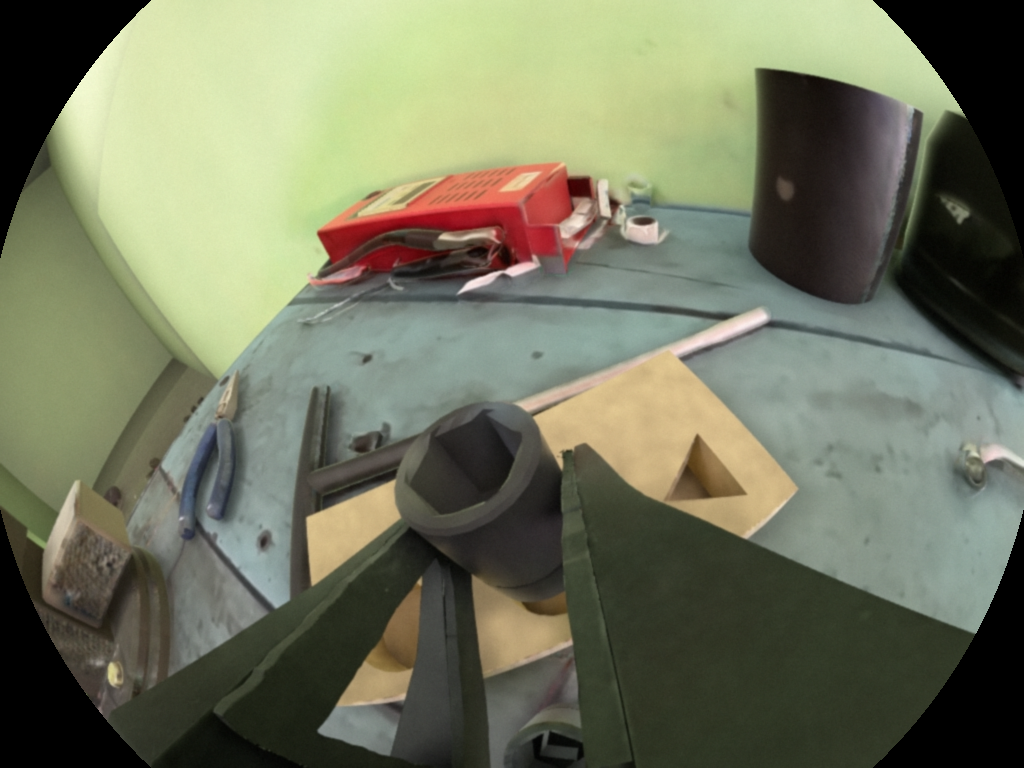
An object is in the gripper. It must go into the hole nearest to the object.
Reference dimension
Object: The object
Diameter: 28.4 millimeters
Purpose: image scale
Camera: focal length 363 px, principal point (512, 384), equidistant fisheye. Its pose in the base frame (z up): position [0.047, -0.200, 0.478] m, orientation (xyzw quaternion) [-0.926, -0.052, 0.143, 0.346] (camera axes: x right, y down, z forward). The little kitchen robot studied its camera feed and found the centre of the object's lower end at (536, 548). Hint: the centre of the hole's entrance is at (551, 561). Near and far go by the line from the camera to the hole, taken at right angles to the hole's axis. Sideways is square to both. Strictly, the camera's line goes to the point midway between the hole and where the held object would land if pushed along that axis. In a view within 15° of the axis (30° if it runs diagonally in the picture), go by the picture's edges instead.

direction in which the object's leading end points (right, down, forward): [0.39, 0.72, 0.58]
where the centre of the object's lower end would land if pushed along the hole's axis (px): (549, 567)
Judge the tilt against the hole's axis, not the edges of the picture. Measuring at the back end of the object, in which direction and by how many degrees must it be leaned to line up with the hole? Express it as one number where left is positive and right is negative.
-5°
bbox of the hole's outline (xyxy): [496, 510, 608, 615]
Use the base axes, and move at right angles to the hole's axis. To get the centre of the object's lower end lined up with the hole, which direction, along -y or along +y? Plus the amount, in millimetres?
2.0 mm +y
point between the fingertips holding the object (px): (509, 495)
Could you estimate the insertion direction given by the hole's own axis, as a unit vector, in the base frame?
[0.00, 0.00, -1.00]
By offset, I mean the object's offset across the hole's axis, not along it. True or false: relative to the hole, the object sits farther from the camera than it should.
False
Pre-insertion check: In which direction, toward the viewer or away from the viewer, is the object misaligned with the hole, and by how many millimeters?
Toward the viewer, 1.3 mm
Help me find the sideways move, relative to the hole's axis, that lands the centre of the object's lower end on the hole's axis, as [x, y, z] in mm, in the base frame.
[0.4, 2.0, 0.0]
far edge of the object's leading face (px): (513, 509)
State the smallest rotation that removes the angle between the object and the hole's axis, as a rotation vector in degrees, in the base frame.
[6, 11, 0]
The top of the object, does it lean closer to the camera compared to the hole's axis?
no
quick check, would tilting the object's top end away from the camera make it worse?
yes
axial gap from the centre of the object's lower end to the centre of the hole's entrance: 22.2 mm
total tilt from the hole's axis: 13°
